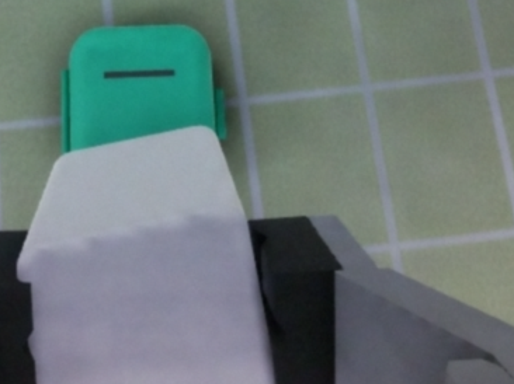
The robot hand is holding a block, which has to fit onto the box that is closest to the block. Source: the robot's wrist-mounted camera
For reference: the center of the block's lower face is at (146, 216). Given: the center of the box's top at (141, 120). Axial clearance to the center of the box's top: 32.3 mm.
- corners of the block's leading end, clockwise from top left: (48, 153), (213, 120), (242, 277), (80, 312)
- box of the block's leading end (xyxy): [48, 120, 242, 312]
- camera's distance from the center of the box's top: 13.6 cm
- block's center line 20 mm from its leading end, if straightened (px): (147, 250)
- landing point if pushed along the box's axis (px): (146, 182)
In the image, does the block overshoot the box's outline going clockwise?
No.
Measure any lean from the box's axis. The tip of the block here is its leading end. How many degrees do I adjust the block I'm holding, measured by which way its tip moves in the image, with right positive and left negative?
2°
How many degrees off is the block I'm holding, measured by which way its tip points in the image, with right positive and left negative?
-2°
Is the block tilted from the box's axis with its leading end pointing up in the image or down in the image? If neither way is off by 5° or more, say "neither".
up
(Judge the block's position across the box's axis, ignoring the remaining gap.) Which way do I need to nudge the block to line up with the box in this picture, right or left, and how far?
Left, 1.4 mm
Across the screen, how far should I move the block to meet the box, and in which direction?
1.4 mm to the left
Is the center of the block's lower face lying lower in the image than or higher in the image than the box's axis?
lower
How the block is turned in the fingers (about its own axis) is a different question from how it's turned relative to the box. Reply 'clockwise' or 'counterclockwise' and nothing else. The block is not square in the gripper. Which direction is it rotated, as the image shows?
counterclockwise
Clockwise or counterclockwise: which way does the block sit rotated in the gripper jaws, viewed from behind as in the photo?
Counterclockwise
